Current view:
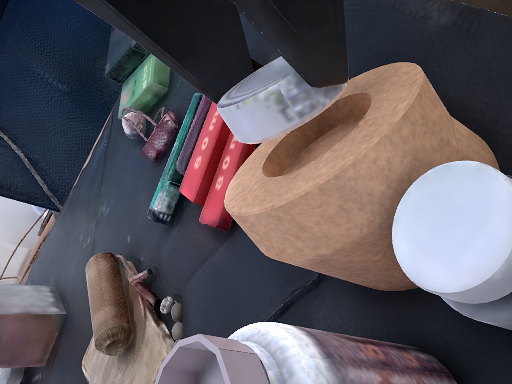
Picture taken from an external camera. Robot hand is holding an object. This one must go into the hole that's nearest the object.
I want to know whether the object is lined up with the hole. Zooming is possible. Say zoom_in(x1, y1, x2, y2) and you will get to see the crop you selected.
zoom_in(220, 0, 440, 220)
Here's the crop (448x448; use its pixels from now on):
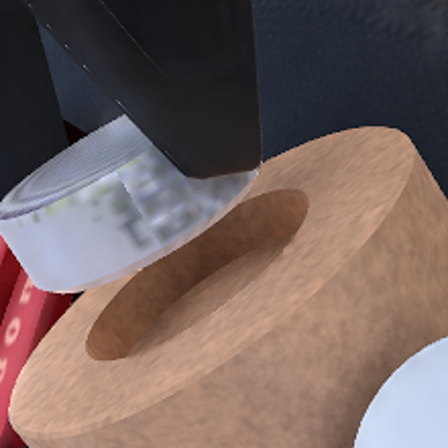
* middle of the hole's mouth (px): (191, 272)
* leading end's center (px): (149, 227)
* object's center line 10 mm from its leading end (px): (115, 167)
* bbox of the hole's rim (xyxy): [85, 188, 308, 361]
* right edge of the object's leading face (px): (264, 161)
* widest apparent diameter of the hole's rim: 270 px
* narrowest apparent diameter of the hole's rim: 79 px
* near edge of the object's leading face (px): (169, 257)
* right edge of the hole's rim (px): (303, 190)
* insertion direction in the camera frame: [0.60, 0.74, 0.31]
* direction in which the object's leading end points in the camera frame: [0.50, 0.80, 0.34]
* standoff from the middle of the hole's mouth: 9 mm
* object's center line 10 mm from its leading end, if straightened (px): (108, 171)
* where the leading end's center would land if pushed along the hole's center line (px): (183, 274)
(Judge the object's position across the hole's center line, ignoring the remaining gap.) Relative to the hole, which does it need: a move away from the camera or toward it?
toward
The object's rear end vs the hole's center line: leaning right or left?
right
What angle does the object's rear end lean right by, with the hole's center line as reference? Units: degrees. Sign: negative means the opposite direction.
7
